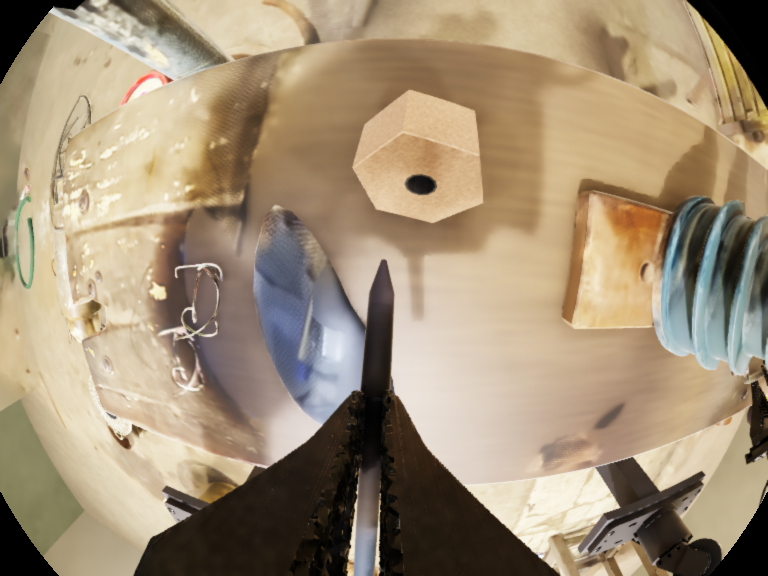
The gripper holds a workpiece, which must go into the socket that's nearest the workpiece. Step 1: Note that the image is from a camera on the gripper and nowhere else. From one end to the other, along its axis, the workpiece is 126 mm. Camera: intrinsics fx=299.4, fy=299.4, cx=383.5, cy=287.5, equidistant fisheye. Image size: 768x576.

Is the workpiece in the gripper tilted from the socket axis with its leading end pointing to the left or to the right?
left
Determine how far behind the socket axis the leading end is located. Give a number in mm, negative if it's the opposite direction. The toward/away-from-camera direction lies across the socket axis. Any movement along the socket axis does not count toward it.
5.8
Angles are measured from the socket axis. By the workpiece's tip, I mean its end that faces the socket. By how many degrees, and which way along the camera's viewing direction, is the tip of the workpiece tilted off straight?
3° toward the camera
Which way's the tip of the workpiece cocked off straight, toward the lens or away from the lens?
Toward
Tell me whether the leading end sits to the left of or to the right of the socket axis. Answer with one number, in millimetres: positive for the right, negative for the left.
-10.4
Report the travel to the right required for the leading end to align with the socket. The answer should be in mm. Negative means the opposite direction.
10.4
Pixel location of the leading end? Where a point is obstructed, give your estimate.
[383, 260]
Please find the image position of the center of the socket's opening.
[420, 185]
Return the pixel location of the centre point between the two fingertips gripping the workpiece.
[374, 406]
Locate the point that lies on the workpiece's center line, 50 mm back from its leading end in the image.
[374, 403]
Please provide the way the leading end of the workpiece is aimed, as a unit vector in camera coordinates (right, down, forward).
[0.06, -0.95, 0.30]
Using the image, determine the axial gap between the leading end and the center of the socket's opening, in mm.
32.5 mm
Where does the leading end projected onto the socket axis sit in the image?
[414, 256]
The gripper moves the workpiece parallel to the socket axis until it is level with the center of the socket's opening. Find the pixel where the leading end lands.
[394, 190]
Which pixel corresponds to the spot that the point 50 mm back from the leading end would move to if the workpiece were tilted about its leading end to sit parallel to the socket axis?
[362, 402]
